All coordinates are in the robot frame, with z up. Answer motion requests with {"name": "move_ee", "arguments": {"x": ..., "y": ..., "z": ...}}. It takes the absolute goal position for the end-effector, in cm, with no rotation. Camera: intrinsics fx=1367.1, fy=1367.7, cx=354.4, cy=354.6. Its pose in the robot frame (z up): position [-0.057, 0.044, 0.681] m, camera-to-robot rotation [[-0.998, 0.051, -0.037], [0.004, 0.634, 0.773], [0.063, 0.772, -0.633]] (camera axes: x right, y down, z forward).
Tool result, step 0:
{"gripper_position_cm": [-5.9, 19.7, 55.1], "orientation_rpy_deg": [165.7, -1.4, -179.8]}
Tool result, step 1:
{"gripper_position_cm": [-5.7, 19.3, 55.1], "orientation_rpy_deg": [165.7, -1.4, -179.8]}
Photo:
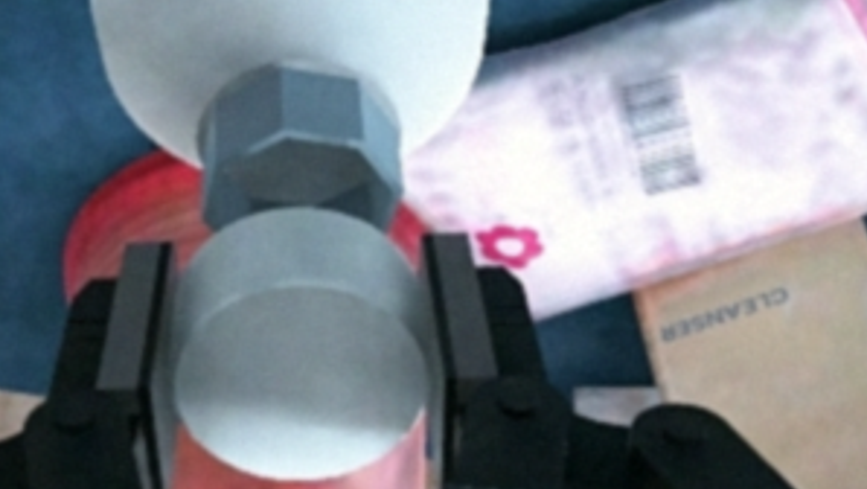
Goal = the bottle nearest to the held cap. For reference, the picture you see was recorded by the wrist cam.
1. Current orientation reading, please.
[165.7, -1.4, -179.8]
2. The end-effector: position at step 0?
[-5.9, 19.7, 55.1]
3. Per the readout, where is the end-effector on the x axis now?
-5.7
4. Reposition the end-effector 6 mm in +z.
{"name": "move_ee", "arguments": {"x": -5.7, "y": 19.3, "z": 55.7}}
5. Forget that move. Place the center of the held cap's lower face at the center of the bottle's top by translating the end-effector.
{"name": "move_ee", "arguments": {"x": -5.8, "y": 18.7, "z": 53.5}}
